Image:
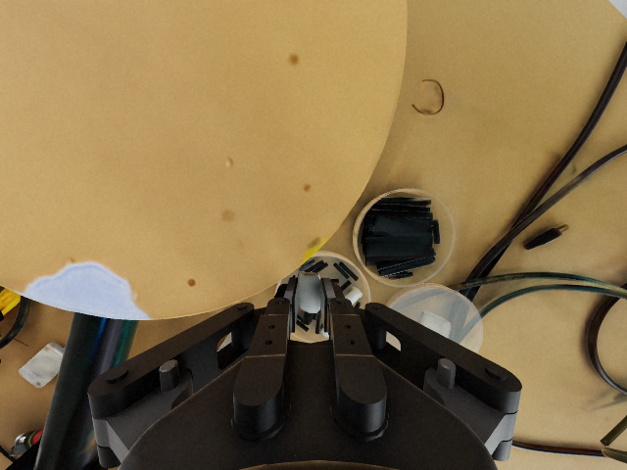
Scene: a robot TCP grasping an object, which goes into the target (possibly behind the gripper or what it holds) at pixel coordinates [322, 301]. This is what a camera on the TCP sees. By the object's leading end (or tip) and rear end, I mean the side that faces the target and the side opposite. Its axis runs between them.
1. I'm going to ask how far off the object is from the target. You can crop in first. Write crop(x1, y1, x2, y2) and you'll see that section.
crop(210, 160, 430, 380)
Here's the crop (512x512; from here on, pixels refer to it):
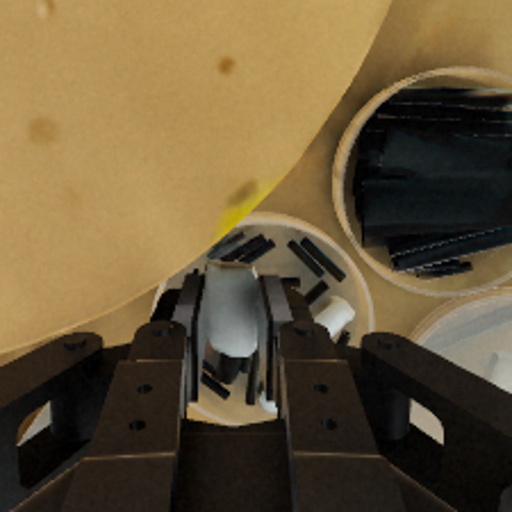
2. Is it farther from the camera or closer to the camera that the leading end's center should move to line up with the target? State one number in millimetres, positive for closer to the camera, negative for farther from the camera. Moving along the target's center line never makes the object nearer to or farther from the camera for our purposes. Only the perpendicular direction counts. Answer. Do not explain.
-25
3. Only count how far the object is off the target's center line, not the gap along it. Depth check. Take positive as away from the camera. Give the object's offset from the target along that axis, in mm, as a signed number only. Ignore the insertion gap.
-25
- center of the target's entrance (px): (262, 329)
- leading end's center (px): (231, 303)
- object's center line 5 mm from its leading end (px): (231, 310)
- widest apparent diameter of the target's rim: 216 px
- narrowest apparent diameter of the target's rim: 201 px
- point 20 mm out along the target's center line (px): (266, 355)
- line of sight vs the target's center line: 28°
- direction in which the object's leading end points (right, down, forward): [-0.02, -0.15, 0.99]
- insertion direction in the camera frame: [-0.02, -0.15, 0.99]
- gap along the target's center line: 28 mm
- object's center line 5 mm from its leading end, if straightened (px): (231, 310)
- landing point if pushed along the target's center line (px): (231, 273)
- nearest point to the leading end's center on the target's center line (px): (268, 368)
